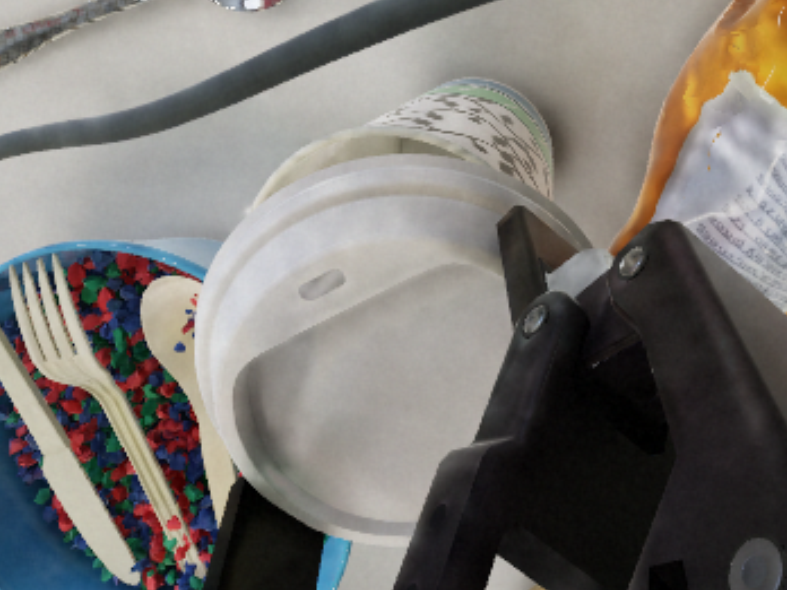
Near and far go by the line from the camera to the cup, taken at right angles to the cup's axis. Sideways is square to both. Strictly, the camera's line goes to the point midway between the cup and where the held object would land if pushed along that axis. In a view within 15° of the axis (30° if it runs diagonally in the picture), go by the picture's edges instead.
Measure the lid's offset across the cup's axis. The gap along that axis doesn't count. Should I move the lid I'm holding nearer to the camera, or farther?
I should move it farther.
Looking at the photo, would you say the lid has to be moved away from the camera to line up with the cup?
Yes
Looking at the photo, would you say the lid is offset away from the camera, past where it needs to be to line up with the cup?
No
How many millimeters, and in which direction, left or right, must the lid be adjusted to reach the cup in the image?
9.8 mm, left
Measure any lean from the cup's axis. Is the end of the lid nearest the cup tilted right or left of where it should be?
left
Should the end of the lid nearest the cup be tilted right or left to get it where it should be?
right
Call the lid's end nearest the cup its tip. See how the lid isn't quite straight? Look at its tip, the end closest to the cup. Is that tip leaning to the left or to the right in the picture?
Left
